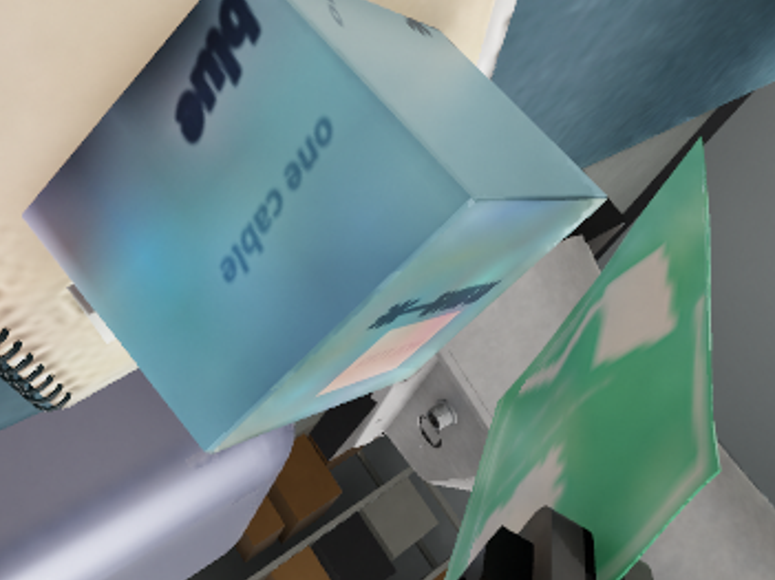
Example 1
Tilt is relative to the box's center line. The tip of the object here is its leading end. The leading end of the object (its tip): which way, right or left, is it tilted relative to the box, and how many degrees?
Left, 24°
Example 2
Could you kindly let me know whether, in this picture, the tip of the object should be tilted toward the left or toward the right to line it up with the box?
The tip should be tilted toward the right.
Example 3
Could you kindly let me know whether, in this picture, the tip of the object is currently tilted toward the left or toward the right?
The tip is tilted toward the left.
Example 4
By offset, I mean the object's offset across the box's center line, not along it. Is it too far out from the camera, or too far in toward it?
Too far in toward the camera, 16 mm.
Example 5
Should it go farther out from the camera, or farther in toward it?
Farther out from the camera, 16 mm.
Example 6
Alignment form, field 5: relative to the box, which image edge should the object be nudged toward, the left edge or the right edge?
Left edge
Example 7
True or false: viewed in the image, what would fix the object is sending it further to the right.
False
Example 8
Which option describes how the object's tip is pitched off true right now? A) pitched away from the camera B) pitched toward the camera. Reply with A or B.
B
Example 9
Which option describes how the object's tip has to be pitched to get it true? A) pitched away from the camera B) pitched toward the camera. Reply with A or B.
A
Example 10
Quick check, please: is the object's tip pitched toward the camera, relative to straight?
Yes
